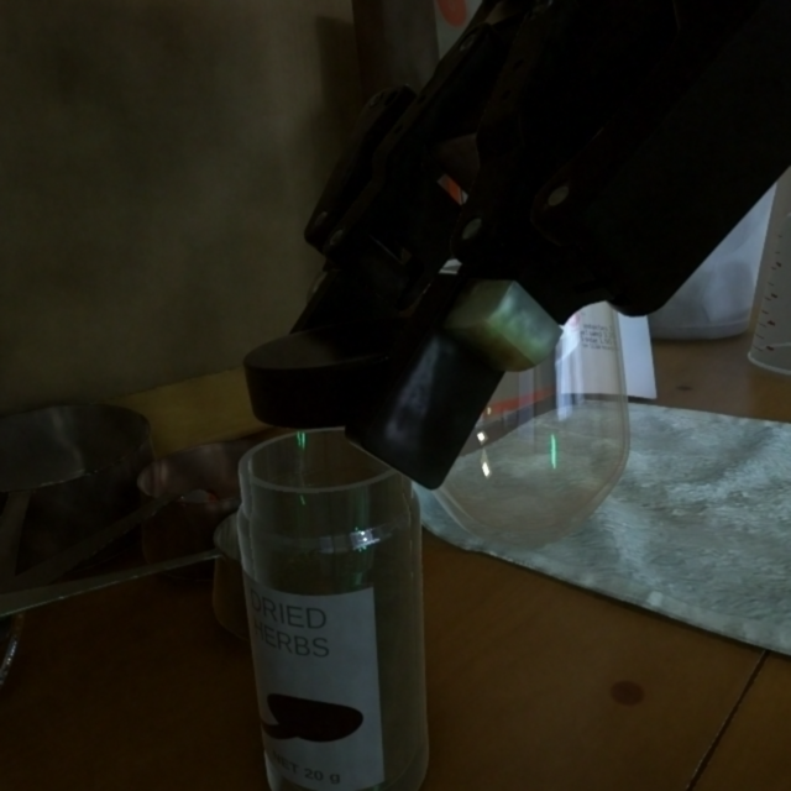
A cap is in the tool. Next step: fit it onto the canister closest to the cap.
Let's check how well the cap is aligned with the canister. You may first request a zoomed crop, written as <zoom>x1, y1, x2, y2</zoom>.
<zoom>130, 210, 560, 640</zoom>
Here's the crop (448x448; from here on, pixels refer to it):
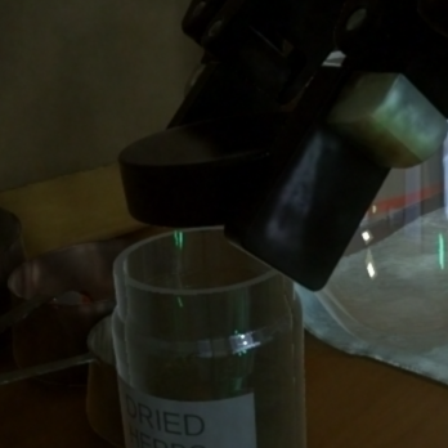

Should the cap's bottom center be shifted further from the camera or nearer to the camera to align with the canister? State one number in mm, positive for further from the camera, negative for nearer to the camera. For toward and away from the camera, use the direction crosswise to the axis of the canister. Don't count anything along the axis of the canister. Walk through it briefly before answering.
Bottom at [232, 190], canister at [204, 256]
Gap along the axis ≈ 13.9 mm
Pushed straight on, it lands at [235, 251]
Its miss has a component of 2.6 px further from the camera
Scale that way ≈ 1.69 px/mm
Offset = 2.6 / 1.69 = 1.5 mm
Final answer: -1.5

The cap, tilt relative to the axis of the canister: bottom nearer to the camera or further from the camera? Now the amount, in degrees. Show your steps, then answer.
Bottom at [232, 190]
10 mm back along its center line: [224, 144]
If it were straight, that would be at [229, 144]
The difference has a component of 0.0 px further from the camera
At about 1.04 px/mm, that's 0.0 / 1.04 = 0.0 mm
Its upper end leans asin(0.0 / 10) = 0° that way
Final answer: 0°

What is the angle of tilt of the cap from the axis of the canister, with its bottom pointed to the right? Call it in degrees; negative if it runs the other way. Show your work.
Bottom at [232, 190]
10 mm back along its center line: [224, 144]
If it were straight, that would be at [229, 144]
The difference has a component of 5.2 px to the left
At about 4.8 px/mm, that's 5.2 / 4.8 = 1.1 mm
Its upper end leans asin(1.1 / 10) = 6° that way, so its bottom points to the right
Final answer: 6

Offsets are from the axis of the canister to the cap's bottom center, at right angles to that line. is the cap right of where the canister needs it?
yes

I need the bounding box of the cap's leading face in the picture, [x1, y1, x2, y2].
[128, 160, 334, 228]

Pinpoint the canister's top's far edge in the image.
[203, 226]

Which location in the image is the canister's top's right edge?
[293, 249]

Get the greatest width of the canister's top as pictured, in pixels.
182

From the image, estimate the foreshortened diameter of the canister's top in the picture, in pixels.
66

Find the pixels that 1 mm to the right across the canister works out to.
4.7
